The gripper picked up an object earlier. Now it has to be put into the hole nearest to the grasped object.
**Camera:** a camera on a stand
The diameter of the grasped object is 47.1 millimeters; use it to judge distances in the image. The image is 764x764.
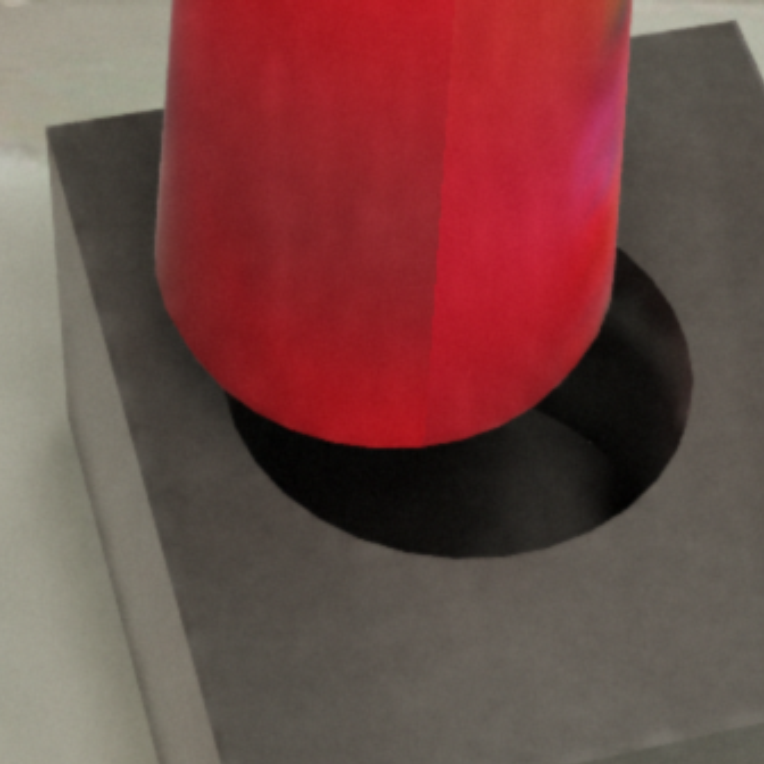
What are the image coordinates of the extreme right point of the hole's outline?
(693, 383)
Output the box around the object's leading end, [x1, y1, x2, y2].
[164, 124, 601, 452]
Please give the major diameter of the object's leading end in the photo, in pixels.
437
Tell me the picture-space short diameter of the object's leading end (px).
327
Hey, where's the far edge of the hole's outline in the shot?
(470, 193)
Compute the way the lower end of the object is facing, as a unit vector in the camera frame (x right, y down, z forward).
[-0.12, 0.61, 0.78]
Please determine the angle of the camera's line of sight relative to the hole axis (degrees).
39
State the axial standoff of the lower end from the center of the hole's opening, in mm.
3.2
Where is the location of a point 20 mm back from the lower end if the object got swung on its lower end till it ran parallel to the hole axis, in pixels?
(391, 150)
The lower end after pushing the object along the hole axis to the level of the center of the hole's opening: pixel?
(383, 301)
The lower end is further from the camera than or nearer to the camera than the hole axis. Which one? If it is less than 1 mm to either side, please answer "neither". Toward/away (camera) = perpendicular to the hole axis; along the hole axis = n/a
Further
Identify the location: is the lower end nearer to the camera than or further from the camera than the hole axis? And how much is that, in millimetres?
8.2 mm further
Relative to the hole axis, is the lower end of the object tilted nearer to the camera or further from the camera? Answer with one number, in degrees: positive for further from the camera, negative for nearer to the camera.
-1
